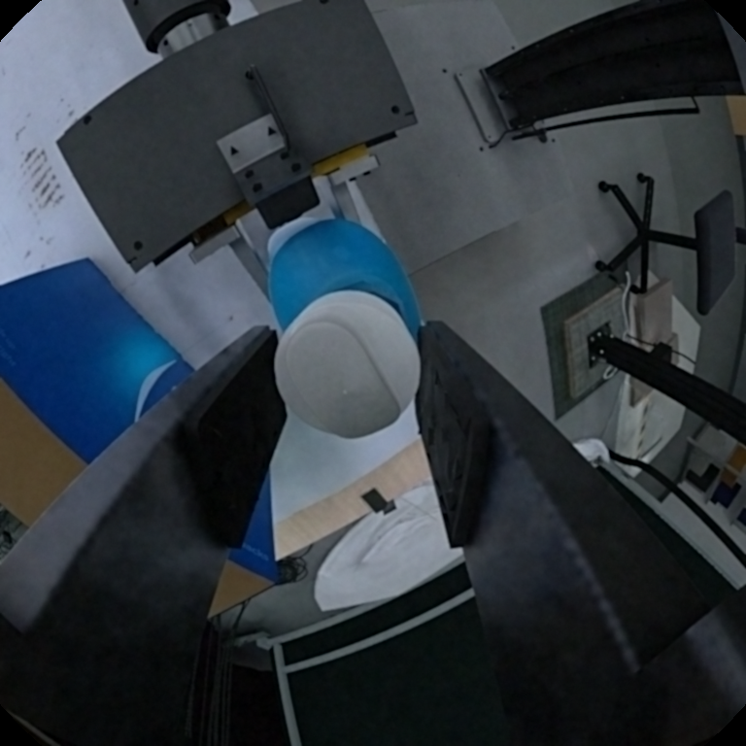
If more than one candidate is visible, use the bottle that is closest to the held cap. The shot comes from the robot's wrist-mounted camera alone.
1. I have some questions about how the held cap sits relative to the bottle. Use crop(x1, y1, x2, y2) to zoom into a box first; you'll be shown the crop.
crop(220, 190, 460, 430)
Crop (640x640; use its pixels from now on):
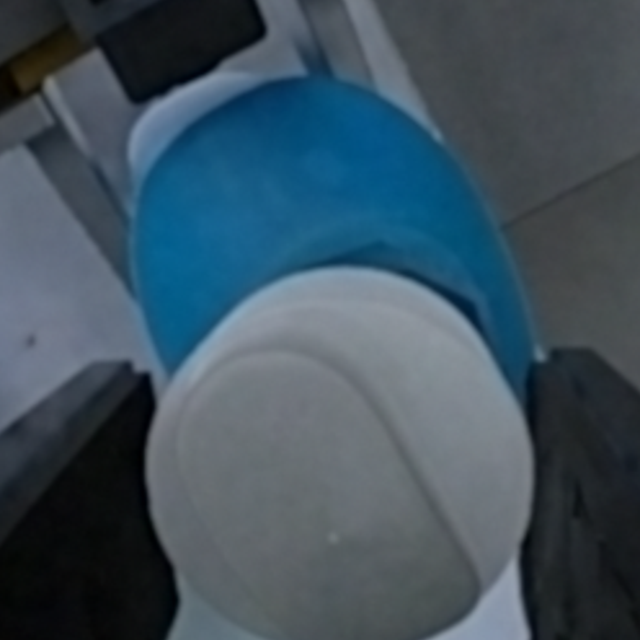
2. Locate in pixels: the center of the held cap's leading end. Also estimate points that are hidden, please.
[345, 428]
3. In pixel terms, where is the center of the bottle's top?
[397, 372]
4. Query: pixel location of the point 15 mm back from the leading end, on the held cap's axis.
[338, 487]
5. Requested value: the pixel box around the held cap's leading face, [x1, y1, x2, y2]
[187, 269, 505, 570]
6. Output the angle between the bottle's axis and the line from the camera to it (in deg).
23
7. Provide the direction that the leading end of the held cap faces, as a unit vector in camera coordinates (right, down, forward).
[-0.02, -0.39, 0.92]
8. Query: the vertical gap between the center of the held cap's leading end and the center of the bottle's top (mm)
13.5
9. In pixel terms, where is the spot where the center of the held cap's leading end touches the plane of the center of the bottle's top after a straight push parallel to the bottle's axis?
[319, 387]
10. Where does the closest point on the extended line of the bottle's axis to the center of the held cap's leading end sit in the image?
[434, 410]
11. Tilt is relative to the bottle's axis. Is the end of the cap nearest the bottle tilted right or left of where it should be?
right
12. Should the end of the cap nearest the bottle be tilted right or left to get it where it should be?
left
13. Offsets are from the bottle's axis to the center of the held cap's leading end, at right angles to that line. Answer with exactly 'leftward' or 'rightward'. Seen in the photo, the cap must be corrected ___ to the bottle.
rightward
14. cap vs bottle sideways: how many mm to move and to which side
9.1 mm, right
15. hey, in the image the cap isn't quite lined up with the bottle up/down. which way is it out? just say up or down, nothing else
down
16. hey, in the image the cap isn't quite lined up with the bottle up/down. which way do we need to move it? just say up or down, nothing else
up
